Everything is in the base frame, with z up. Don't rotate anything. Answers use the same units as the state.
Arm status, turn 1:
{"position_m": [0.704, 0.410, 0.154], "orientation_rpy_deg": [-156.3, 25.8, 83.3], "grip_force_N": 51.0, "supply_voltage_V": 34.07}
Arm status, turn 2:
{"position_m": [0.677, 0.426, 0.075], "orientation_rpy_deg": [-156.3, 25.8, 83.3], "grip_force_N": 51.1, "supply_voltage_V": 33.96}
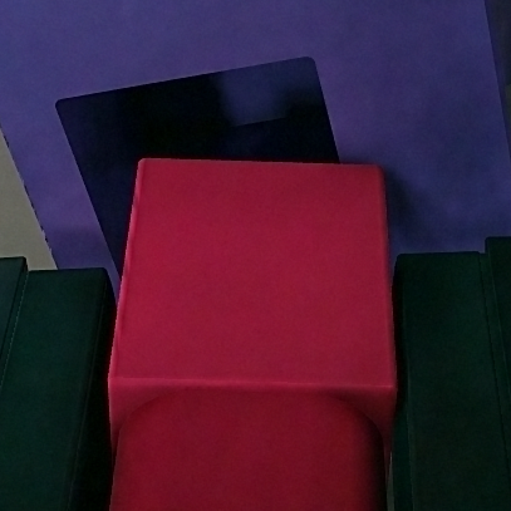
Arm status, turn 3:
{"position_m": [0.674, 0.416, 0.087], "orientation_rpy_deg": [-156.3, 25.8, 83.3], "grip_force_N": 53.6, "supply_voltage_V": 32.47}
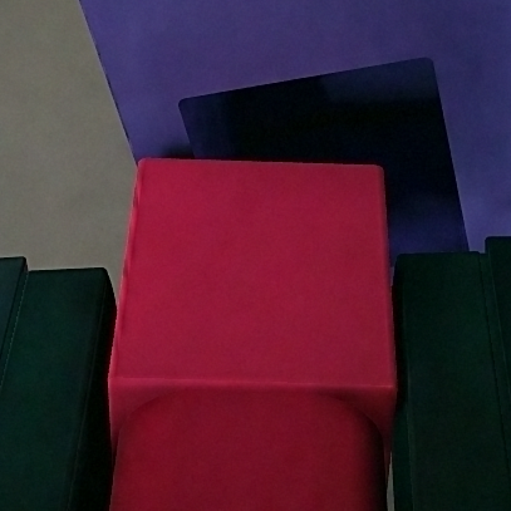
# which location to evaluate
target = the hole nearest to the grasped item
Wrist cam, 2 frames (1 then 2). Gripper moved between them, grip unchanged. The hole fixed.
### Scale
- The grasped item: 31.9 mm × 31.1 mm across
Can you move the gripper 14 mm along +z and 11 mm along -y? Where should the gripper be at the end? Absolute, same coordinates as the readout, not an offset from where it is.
[0.674, 0.405, 0.101]
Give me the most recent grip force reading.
53.6 N
